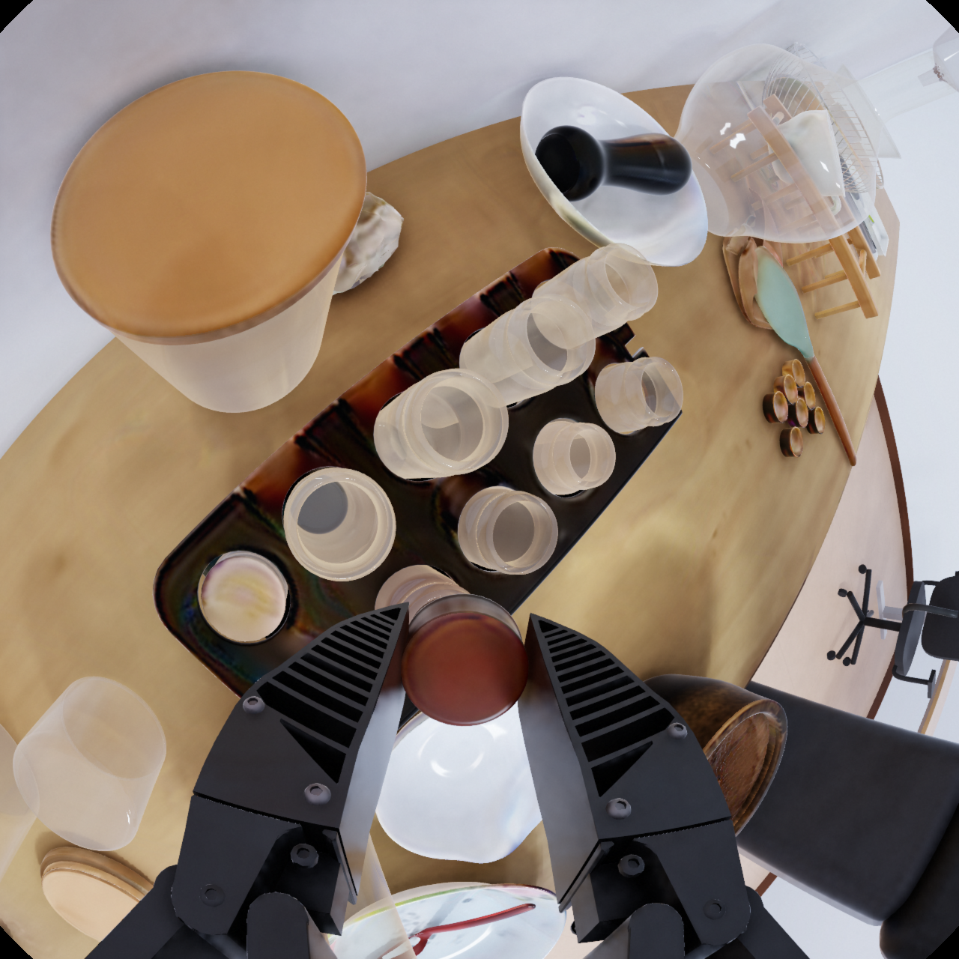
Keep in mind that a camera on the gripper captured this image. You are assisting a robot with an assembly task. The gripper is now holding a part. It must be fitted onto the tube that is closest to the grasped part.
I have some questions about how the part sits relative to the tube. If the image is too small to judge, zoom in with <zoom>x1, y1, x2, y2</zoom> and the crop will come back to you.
<zoom>330, 570, 540, 780</zoom>
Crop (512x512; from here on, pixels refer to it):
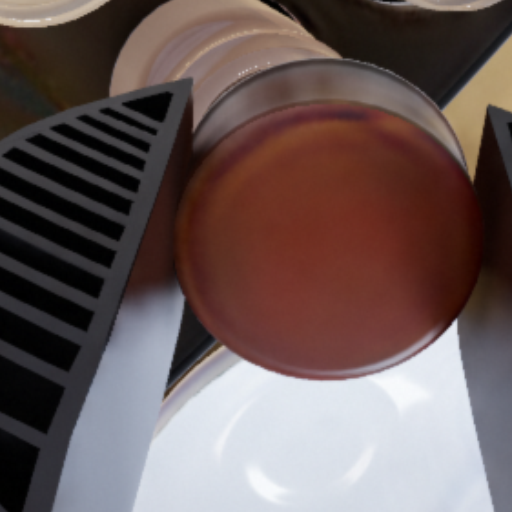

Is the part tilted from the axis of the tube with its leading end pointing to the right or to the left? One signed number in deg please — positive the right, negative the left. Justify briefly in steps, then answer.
Leading end at (324, 195)
10 mm back along its center line: (327, 231)
If it were straight, that would be at (360, 228)
The difference has a component of 31.8 px to the left
At about 9.61 px/mm, that's 31.8 / 9.61 = 3.3 mm
Its back end leans asin(3.3 / 10) = 19° that way, so its leading end points to the right
Answer: 19

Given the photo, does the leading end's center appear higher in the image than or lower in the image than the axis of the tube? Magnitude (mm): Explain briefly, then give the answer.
Leading end at (324, 195), tube at (282, 155)
Gap along the axis ≈ 12.8 mm
Pushed straight on, it lands at (284, 158)
Its miss has a component of 3.3 px toward the bottom of the picture
Scale that way ≈ 7.99 px/mm
Offset = 3.3 / 7.99 = 0.4 mm
Answer: Lower, 0.4 mm
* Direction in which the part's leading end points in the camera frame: [-0.07, 0.01, 1.00]
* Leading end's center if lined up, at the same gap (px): (322, 192)
